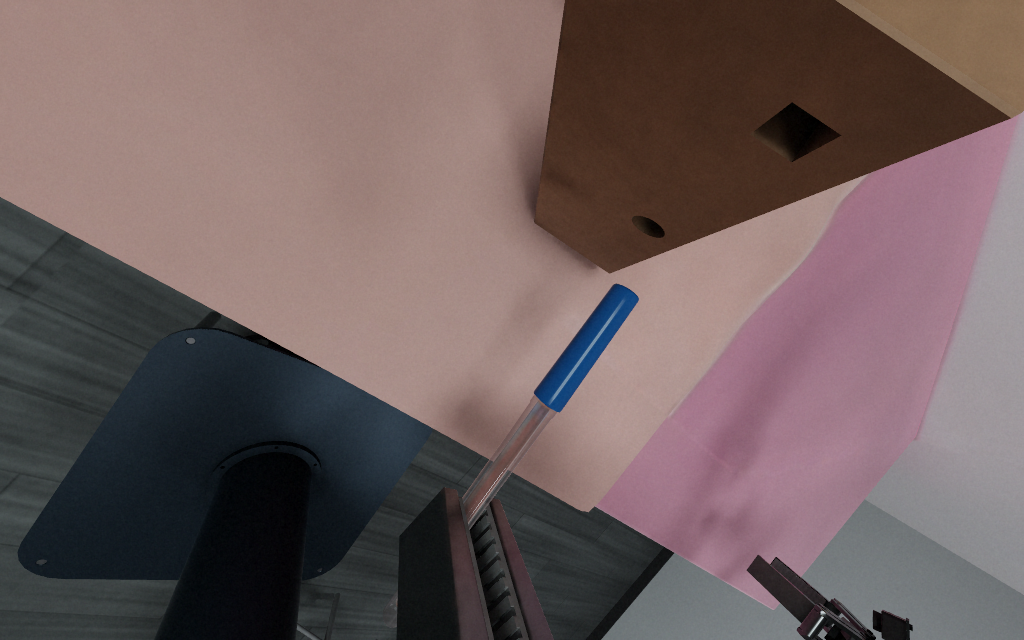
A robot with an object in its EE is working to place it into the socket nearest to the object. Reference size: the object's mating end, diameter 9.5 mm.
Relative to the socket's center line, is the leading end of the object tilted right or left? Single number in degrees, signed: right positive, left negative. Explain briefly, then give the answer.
Leading end at [627, 290]
50 mm back along its center line: [529, 426]
If it were straight, that would be at [531, 427]
The difference has a component of 3.0 px left
At about 3.4 px/mm, that's 3.0 / 3.4 = 0.9 mm
Its rear end leans asin(0.9 / 50) = 1° that way, so its leading end points right
Answer: 1
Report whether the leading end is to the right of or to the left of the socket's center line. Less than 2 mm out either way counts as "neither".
Right
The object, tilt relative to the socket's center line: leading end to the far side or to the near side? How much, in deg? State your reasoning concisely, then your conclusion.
Leading end at [627, 290]
50 mm back along its center line: [529, 426]
If it were straight, that would be at [531, 427]
The difference has a component of 0.5 px to the near side
At about 0.95 px/mm, that's 0.5 / 0.95 = 0.5 mm
Its rear end leans asin(0.5 / 50) = 1° that way, so its leading end points to the far side
Answer: Far side, 1°
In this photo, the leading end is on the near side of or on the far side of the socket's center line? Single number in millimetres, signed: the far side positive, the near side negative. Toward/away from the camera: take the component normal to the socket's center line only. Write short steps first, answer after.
Leading end at [627, 290], socket at [647, 226]
Gap along the axis ≈ 22.2 mm
Pushed straight in, it lands at [671, 227]
Its miss has a component of 11.1 px to the near side
Scale that way ≈ 1.43 px/mm
Offset = 11.1 / 1.43 = 7.8 mm
Answer: -7.8
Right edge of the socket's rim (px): [664, 236]
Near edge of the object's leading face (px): [629, 287]
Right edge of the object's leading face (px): [640, 298]
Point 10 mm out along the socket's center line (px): [629, 253]
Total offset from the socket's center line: 9.6 mm
